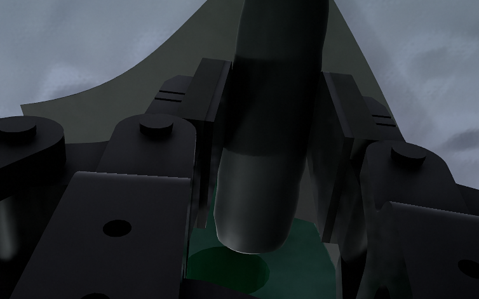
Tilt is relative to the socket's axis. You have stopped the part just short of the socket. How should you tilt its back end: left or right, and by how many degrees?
Left, 3°

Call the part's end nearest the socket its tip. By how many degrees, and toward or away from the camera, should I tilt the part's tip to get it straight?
4 degrees, away from the camera.

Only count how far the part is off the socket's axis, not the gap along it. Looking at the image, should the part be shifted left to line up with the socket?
Yes

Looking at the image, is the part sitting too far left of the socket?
No

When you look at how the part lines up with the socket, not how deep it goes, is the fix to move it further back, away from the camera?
Yes

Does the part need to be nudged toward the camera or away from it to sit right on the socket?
Away from it

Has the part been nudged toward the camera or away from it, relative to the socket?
Toward it
